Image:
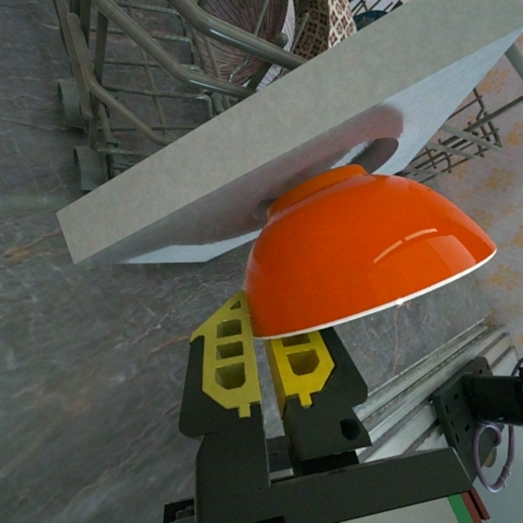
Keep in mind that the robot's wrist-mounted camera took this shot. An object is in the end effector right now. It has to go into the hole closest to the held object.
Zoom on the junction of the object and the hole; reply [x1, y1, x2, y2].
[180, 50, 500, 370]
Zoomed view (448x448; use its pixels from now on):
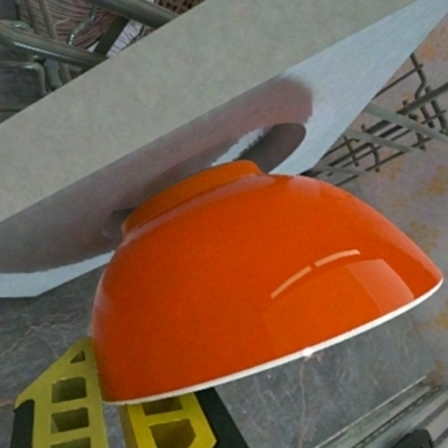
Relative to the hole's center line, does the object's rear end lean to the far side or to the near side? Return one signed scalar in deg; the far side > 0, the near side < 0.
-1
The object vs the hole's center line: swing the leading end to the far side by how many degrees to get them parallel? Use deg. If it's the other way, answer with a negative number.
-1
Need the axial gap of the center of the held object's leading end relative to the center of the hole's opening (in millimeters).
3
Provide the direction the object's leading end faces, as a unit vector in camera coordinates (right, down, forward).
[-0.37, -0.92, 0.09]
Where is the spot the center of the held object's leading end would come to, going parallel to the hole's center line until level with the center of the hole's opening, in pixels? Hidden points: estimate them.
(182, 192)
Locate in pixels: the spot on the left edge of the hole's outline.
(107, 237)
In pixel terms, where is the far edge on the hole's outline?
(205, 210)
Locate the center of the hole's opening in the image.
(198, 192)
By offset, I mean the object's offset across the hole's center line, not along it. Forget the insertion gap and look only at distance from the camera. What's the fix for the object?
Move it away from the camera.
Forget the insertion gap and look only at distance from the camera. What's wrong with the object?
Too close to the camera.
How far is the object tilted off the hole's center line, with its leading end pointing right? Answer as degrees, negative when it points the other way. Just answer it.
+1
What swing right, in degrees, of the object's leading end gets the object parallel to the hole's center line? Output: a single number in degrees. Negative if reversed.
-1
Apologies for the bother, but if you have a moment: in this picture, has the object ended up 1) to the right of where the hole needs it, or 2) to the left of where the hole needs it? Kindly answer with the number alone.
2
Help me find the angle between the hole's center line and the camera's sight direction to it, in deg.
76
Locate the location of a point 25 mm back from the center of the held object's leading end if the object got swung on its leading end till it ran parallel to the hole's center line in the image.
(211, 258)
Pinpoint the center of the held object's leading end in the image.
(185, 199)
